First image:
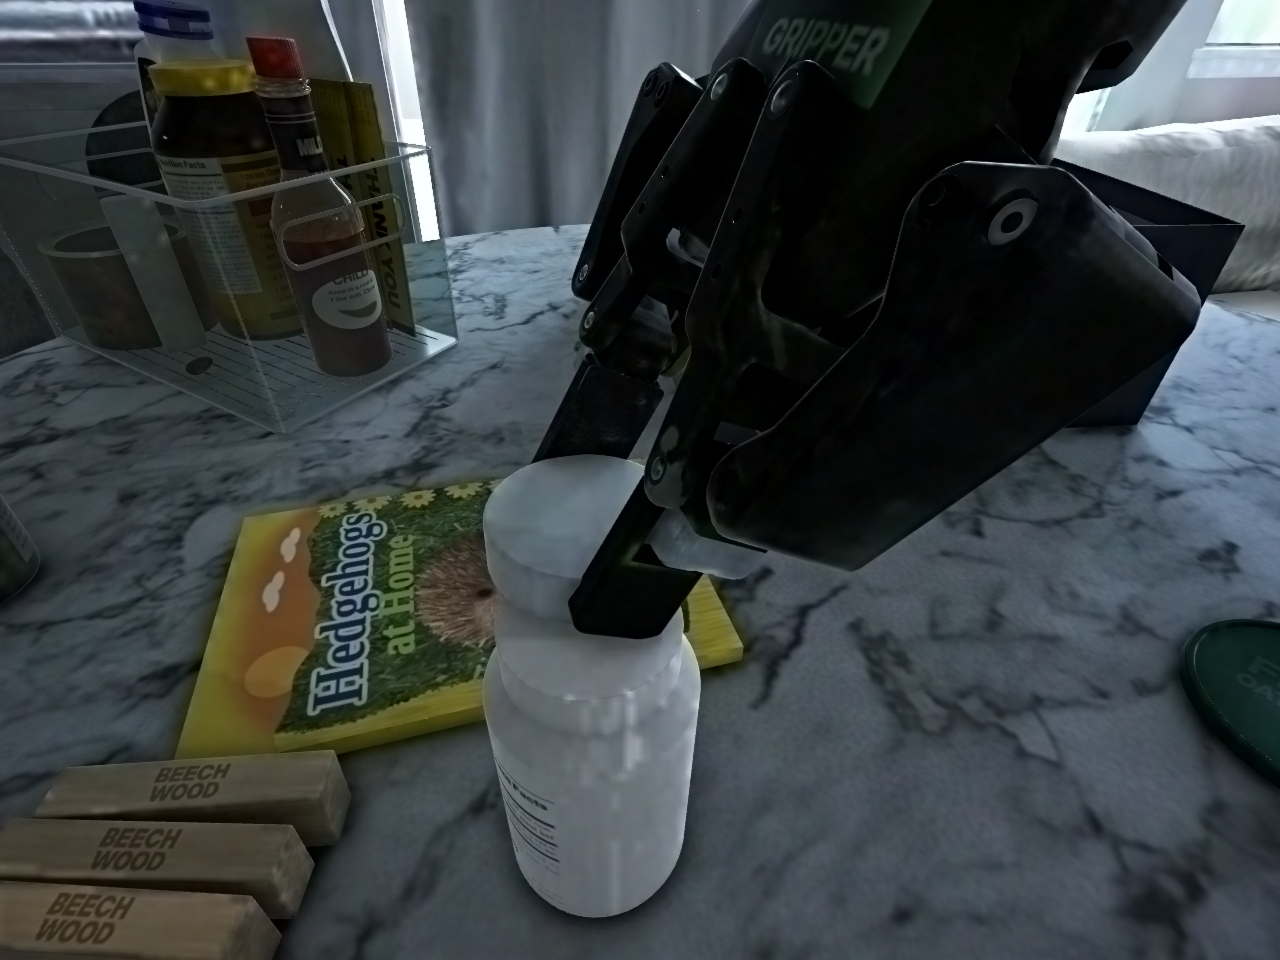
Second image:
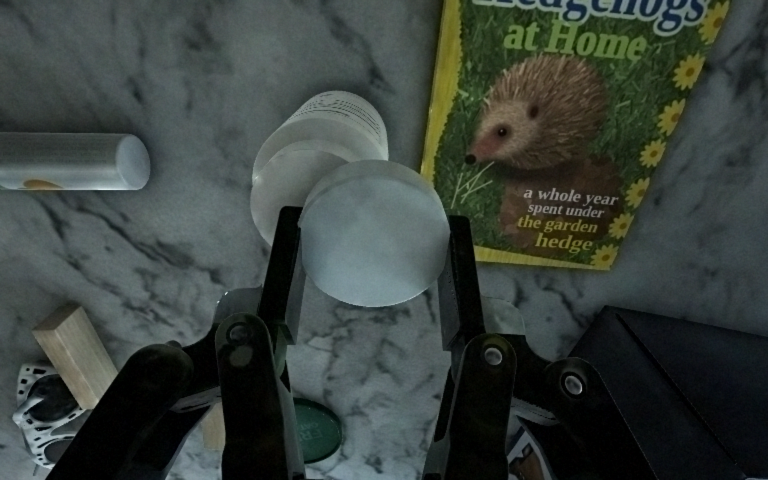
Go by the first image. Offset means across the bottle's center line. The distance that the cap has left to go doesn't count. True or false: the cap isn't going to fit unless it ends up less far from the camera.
True

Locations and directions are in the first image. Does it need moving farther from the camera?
No.

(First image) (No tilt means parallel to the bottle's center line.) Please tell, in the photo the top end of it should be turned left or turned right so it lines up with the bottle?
left

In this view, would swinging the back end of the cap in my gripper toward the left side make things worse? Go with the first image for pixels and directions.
No
